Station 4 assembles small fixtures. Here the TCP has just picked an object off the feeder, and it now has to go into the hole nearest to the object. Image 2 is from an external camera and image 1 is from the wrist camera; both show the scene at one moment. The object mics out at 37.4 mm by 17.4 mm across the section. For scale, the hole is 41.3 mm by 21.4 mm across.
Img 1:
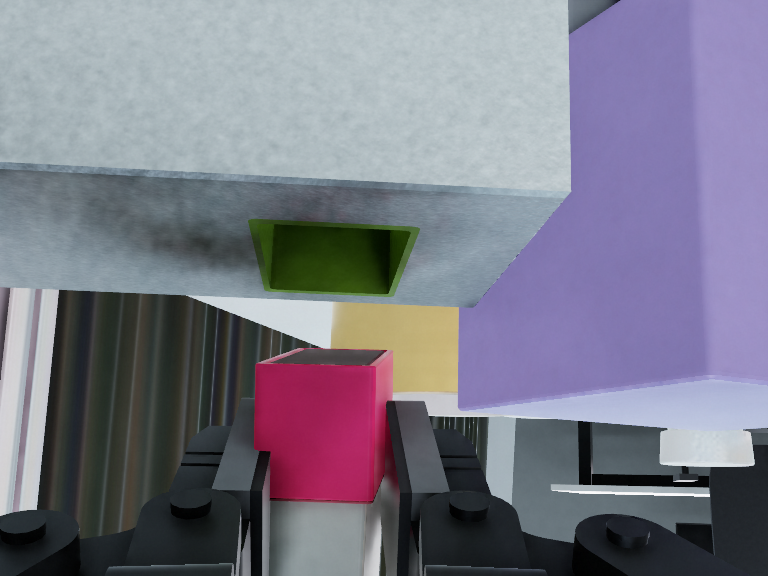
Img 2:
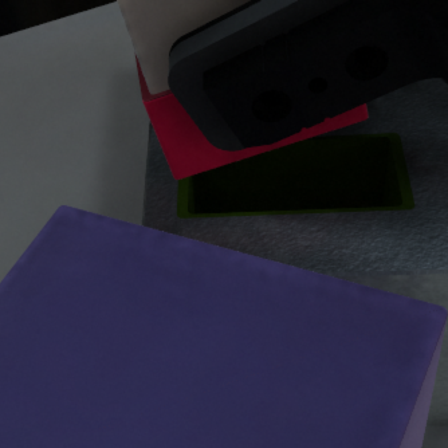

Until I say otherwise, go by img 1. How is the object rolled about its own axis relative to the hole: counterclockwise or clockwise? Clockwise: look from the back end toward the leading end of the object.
Counterclockwise
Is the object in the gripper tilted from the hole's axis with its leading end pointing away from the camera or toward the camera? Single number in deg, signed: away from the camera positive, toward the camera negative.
-13
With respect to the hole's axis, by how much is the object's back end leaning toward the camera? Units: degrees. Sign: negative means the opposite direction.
-13
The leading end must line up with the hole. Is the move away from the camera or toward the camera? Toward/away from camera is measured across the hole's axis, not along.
Toward
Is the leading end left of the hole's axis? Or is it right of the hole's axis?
Right
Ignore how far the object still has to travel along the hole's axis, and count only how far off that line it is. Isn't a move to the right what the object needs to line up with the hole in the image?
No
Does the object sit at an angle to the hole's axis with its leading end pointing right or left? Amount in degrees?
Left, 1°
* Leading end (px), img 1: (332, 355)
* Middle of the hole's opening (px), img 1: (331, 263)
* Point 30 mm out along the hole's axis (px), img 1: (323, 454)
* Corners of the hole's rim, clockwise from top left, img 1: (256, 223), (411, 230), (388, 294), (270, 289)
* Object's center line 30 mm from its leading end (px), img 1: (329, 540)
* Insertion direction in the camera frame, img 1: [0.03, -0.97, 0.22]
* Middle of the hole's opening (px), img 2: (290, 174)
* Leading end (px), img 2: (261, 123)
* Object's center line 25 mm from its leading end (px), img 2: (228, 14)
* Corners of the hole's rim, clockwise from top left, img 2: (189, 146), (389, 136), (403, 206), (187, 214)
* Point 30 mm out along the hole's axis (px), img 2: (292, 47)
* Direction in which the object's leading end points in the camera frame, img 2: [0.34, 0.65, 0.68]
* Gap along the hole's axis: 13.9 mm
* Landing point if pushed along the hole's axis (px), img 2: (262, 178)
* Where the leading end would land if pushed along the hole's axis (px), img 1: (335, 272)
